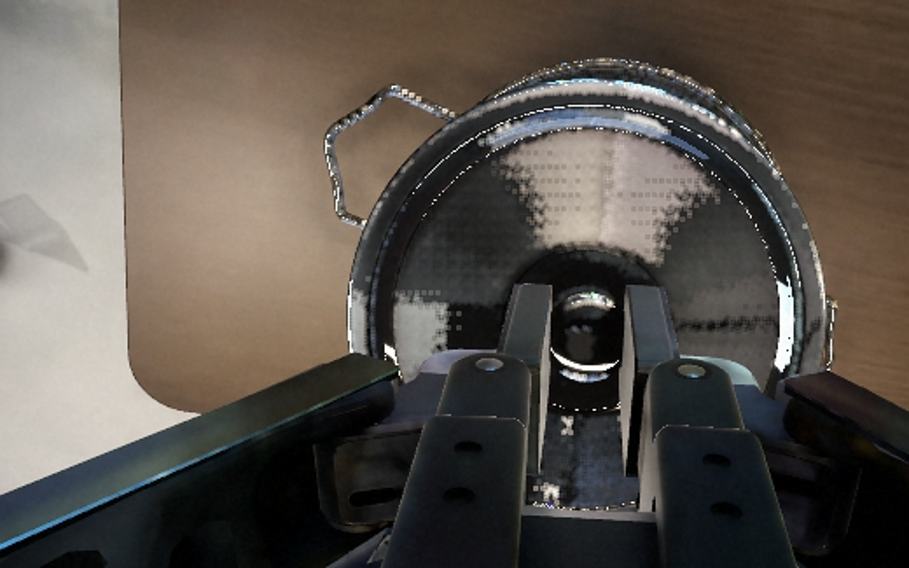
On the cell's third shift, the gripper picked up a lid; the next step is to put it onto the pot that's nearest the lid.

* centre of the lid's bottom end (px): (585, 327)
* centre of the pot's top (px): (600, 268)
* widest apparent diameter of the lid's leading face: 475 px
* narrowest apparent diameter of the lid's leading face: 465 px
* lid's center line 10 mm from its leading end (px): (587, 336)
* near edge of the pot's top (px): (543, 66)
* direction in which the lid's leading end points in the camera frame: [0.01, -0.20, 0.98]
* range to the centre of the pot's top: 20.5 cm
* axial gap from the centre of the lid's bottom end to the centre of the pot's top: 38.3 mm
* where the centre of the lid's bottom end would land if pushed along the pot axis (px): (572, 272)
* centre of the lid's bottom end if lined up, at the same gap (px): (619, 323)
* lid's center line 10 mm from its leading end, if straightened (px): (590, 346)
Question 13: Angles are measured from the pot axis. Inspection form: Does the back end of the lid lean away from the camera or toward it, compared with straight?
The back end leans 11.8° toward the camera.
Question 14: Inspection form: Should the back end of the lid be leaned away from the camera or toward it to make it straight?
The back end should be leaned 11.8° away from the camera.
